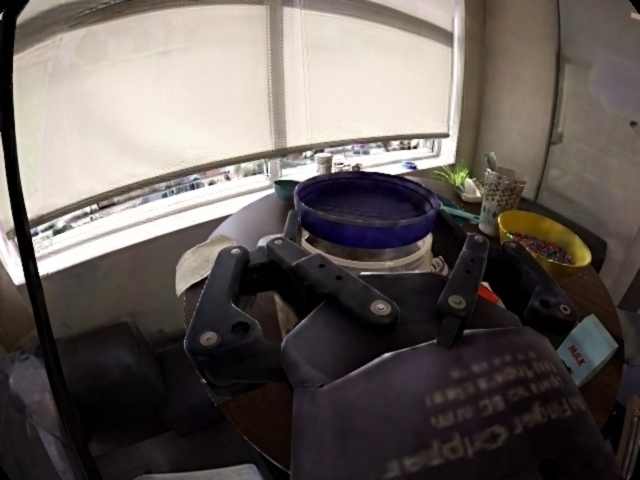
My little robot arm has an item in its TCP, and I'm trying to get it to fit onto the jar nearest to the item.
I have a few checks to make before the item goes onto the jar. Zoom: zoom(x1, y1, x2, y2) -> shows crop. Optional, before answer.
zoom(250, 80, 520, 350)
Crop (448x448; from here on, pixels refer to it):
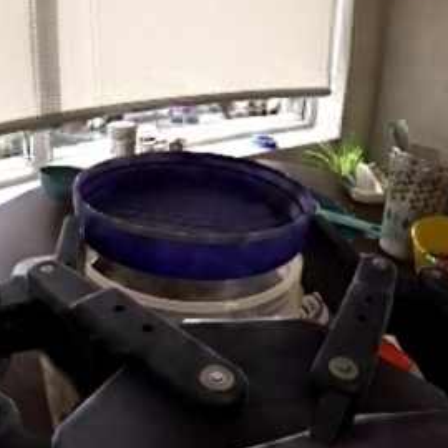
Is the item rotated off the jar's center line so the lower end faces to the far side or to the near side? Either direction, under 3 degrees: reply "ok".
ok
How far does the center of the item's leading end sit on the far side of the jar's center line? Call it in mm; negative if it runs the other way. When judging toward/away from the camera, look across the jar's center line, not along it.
5.3
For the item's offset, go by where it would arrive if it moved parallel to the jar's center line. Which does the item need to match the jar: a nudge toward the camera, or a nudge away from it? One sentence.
It needs a nudge toward the camera.
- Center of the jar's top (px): [189, 237]
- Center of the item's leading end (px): [191, 221]
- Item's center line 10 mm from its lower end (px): [192, 198]
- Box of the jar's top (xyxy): [73, 194, 302, 305]
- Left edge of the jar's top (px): [76, 228]
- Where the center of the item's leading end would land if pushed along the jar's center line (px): [190, 231]
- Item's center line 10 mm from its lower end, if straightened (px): [192, 198]
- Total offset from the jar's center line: 5.3 mm
